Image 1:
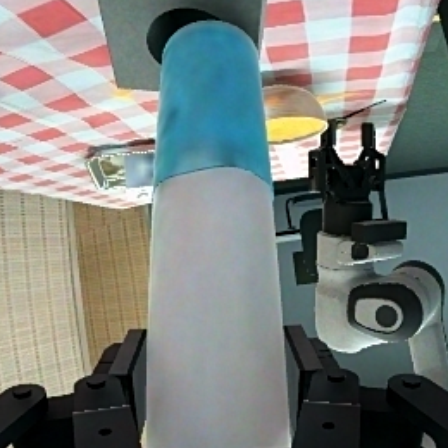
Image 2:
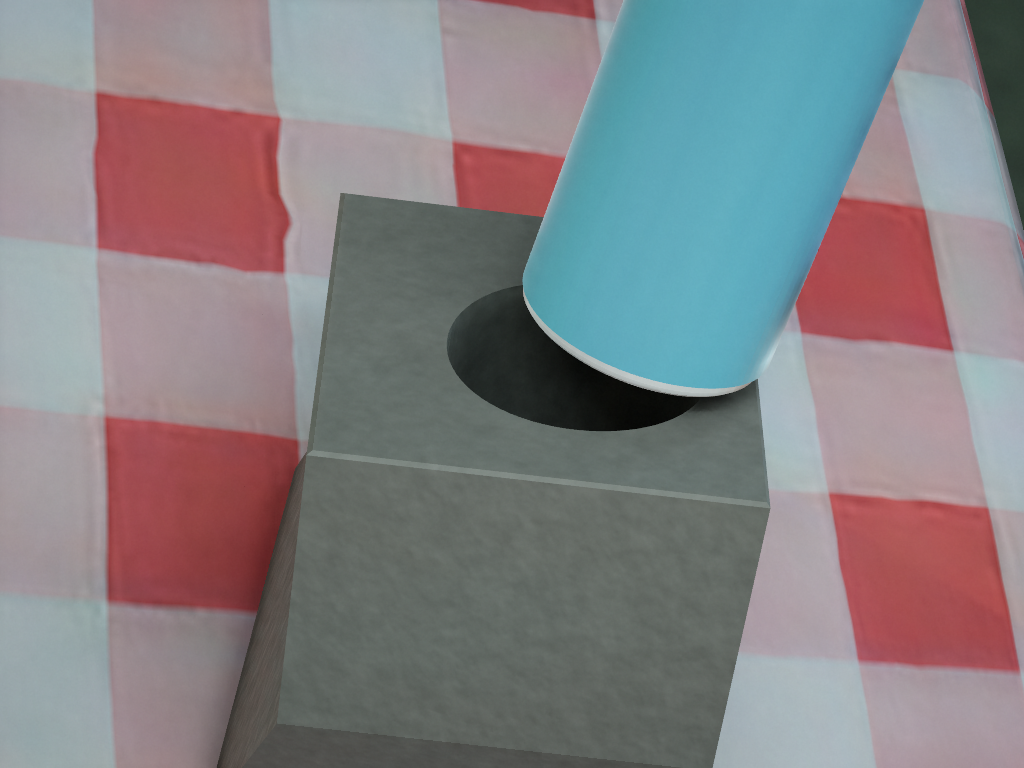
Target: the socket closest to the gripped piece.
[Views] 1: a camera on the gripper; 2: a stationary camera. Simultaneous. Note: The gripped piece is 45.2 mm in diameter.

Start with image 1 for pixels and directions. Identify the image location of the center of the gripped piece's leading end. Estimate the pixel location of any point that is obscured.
x=209, y=54

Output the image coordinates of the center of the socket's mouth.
x=191, y=44

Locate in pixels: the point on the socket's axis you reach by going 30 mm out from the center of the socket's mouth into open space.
x=178, y=87

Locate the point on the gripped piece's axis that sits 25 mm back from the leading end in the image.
x=210, y=89

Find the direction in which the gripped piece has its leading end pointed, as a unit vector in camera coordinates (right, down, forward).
[-0.03, -0.91, 0.41]

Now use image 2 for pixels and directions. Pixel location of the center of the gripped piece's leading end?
x=639, y=331

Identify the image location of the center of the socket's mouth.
x=576, y=355

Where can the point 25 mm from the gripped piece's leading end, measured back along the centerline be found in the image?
x=687, y=209

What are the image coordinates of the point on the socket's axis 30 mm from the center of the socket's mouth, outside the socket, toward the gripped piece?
x=601, y=208

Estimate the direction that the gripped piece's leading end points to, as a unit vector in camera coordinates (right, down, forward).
[-0.30, 0.82, 0.49]

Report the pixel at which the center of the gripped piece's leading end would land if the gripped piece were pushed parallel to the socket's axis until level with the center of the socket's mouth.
x=633, y=361

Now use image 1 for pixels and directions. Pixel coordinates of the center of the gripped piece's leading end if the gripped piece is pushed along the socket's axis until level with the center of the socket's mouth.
x=212, y=46

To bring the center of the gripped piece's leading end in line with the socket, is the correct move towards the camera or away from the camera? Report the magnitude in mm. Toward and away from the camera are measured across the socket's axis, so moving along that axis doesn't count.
3 mm away

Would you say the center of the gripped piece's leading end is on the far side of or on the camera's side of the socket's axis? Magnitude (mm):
3 mm to the camera's side

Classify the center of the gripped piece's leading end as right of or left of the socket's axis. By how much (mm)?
10 mm right

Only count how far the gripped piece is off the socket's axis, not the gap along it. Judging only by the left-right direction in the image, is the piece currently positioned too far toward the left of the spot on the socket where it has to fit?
No

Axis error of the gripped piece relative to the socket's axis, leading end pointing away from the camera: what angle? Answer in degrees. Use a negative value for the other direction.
5

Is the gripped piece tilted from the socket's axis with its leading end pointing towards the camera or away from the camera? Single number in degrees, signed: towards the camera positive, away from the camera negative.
-5

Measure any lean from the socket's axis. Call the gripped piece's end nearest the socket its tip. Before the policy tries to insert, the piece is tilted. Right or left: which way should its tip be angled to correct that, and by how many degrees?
Right, 9 degrees

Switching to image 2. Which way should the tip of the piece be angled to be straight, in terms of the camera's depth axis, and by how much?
Away from the camera, 4°

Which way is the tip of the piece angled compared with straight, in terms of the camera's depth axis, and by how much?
Toward the camera, 4°
